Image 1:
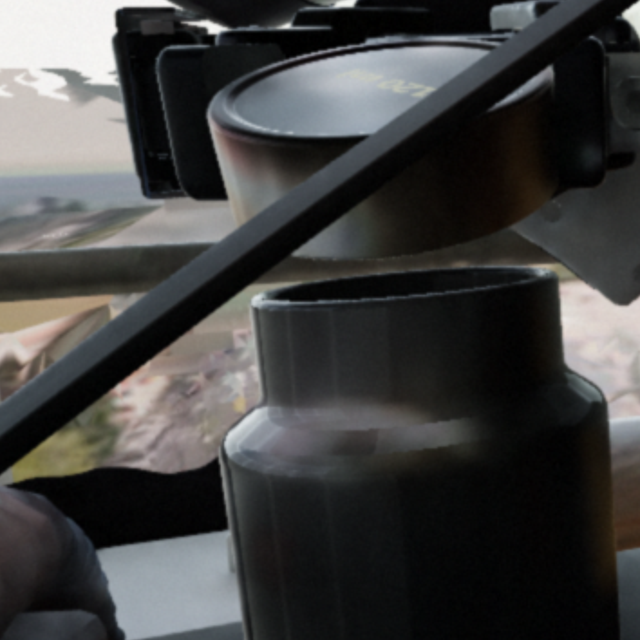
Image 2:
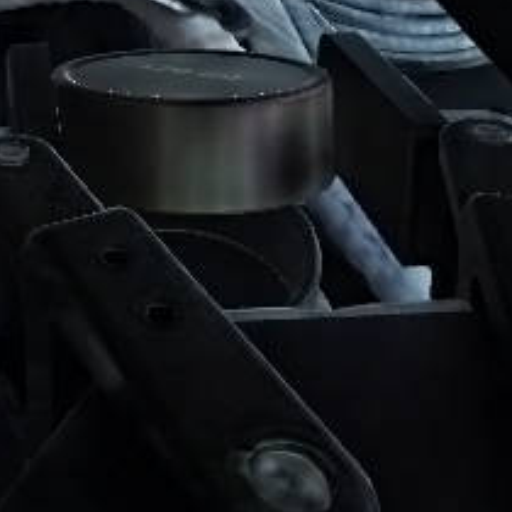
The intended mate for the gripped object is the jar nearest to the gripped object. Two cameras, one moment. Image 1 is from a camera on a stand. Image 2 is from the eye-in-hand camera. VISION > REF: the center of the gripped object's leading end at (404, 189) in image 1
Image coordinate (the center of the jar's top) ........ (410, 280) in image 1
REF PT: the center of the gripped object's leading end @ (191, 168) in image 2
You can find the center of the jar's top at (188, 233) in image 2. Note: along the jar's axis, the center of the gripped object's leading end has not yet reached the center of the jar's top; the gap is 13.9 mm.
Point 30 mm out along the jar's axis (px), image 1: (393, 81)
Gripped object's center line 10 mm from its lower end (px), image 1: (393, 125)
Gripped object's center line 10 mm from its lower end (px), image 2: (189, 109)
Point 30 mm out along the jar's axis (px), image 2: (197, 86)
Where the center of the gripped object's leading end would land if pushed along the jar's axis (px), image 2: (187, 234)
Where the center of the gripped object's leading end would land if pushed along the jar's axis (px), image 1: (412, 280)
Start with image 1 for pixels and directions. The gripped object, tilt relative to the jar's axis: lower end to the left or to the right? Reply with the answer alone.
Right
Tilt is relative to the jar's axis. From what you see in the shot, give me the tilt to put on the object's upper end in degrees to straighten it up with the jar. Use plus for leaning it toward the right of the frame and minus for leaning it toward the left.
4°
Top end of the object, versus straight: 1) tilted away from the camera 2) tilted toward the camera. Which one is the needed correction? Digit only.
1
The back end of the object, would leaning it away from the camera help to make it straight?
Yes
